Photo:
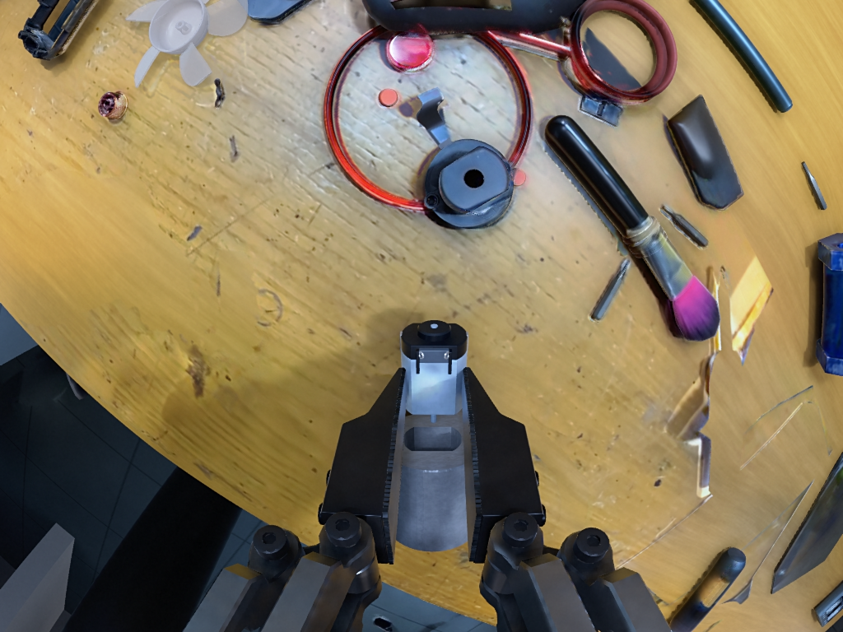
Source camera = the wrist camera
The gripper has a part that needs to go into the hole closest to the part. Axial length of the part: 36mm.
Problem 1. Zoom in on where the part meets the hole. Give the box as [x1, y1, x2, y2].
[290, 270, 550, 530]
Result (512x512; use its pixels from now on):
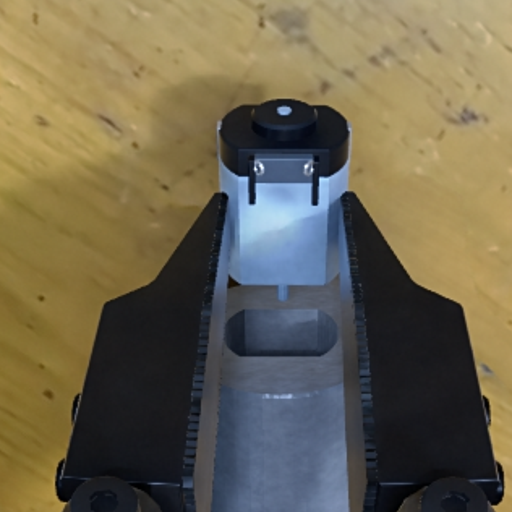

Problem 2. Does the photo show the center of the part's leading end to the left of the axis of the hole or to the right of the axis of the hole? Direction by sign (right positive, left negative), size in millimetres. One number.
0

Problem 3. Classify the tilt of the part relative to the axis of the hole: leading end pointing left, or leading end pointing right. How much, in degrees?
left, 0.7°

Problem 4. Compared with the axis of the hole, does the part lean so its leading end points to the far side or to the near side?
far side

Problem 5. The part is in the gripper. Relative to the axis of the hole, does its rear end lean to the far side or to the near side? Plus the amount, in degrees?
near side, 8.1°

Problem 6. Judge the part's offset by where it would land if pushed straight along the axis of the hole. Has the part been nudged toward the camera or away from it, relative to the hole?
Toward it

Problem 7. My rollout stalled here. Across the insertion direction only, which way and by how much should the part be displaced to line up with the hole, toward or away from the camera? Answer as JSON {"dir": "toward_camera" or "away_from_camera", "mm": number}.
{"dir": "away_from_camera", "mm": 3}

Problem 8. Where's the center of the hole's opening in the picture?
x=280, y=332

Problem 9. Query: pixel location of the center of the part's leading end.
x=282, y=298

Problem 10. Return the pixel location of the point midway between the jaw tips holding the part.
x=284, y=198

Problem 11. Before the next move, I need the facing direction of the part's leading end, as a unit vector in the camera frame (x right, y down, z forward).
[0.01, 0.90, 0.43]

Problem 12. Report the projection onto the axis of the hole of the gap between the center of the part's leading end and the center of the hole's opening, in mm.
9 mm

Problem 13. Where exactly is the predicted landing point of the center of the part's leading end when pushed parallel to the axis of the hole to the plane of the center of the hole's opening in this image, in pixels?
x=282, y=341

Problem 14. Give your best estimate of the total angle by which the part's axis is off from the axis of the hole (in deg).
8.1°
